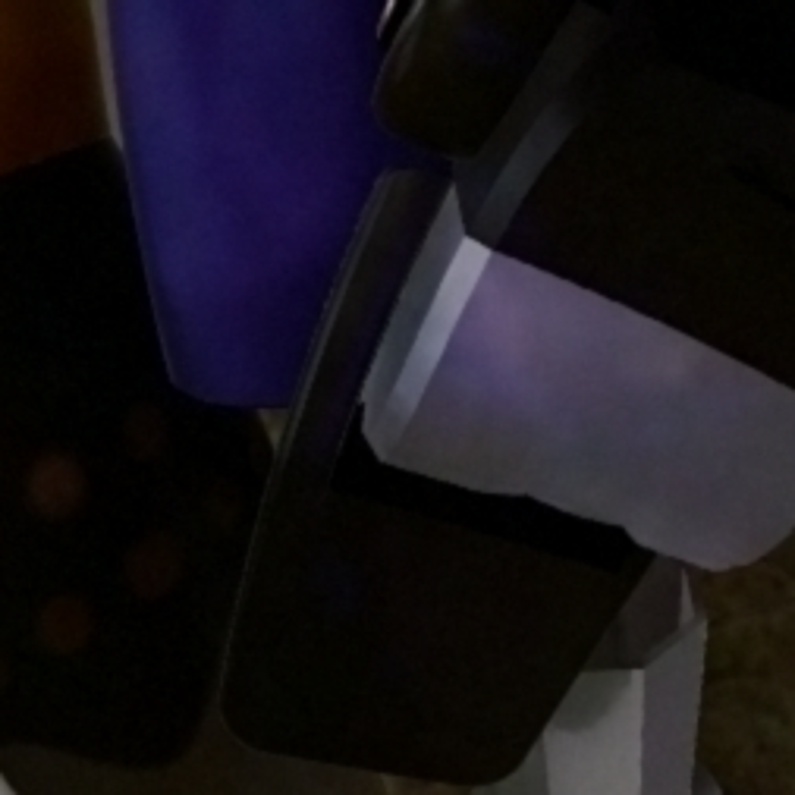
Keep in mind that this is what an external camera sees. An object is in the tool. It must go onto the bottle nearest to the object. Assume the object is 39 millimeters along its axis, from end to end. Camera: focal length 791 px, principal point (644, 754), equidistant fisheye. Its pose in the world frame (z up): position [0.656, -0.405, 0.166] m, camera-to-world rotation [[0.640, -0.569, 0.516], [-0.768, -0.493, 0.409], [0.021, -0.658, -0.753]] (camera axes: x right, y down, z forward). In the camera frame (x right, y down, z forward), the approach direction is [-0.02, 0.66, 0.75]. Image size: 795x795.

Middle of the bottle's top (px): (585, 593)
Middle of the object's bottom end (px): (403, 310)
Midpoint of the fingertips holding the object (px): (370, 585)
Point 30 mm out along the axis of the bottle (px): (577, 283)
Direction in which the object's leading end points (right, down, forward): [-0.03, 0.65, 0.76]
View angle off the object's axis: 74 degrees
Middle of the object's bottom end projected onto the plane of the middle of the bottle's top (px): (450, 618)
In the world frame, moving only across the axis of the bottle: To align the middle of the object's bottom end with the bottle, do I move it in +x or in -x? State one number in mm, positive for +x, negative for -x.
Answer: 10.8
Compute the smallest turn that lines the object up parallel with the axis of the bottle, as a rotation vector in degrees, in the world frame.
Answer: [-1, 0, 0]
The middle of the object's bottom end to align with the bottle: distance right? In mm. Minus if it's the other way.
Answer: 12.9
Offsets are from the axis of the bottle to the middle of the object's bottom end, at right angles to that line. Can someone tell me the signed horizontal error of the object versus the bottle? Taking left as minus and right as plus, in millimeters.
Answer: -12.9 mm
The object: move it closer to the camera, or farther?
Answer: Farther
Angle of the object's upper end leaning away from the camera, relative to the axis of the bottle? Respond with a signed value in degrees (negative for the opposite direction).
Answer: -1
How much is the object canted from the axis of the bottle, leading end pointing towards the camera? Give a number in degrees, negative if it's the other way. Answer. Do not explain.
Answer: -1
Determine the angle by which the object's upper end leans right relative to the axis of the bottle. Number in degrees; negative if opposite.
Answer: 1
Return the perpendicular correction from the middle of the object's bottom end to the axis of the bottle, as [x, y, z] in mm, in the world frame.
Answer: [10.8, -7.1, 0.0]
